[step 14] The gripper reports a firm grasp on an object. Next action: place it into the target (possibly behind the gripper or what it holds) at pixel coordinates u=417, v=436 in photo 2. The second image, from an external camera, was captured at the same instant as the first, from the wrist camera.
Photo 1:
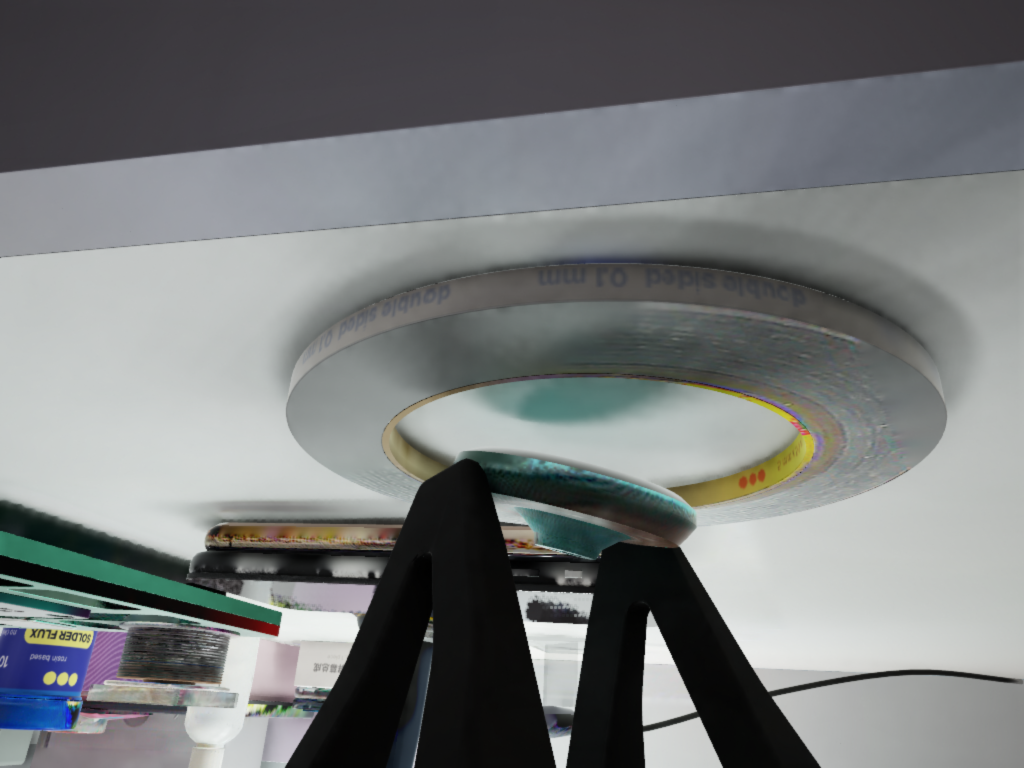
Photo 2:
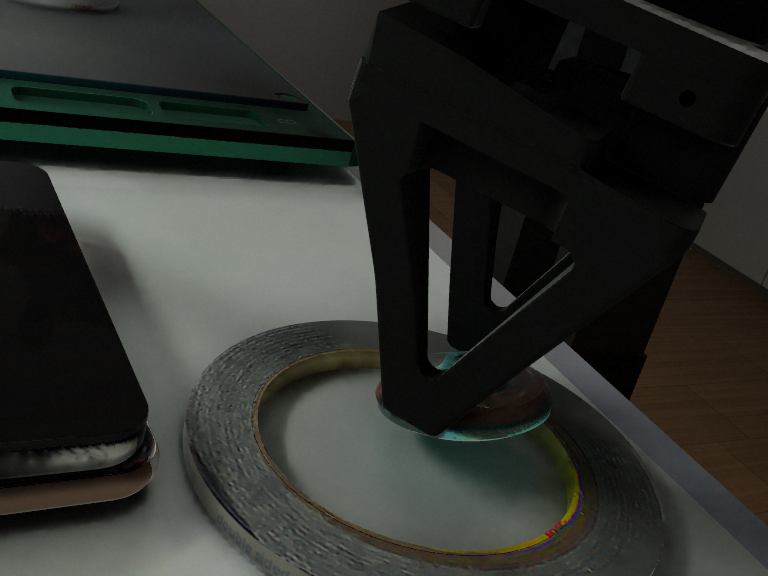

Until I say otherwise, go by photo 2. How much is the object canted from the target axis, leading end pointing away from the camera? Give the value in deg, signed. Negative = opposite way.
-5.9
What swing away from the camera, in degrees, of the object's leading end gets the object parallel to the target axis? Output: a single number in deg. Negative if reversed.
5.9
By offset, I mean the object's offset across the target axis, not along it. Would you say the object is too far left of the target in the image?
No
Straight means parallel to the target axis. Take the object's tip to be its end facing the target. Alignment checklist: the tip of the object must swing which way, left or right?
left
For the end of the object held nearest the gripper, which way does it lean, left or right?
left
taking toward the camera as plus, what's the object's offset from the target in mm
-8 mm
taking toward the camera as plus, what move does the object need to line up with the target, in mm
+8 mm
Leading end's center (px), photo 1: [577, 474]
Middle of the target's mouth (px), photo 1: [591, 462]
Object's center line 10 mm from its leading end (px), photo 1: [564, 529]
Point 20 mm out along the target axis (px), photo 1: [590, 565]
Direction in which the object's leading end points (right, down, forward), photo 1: [0.25, -0.94, 0.23]
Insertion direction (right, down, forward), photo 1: [0.05, -0.91, 0.41]
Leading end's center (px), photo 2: [463, 409]
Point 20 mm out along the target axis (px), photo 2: [438, 367]
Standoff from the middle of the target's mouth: 6 mm
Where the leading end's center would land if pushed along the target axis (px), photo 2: [456, 429]
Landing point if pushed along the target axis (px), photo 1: [577, 441]
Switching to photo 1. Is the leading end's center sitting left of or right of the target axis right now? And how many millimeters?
Left, 3 mm
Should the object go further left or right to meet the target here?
right
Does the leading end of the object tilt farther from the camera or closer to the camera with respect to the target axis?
Closer
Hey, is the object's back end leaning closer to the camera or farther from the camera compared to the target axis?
Farther
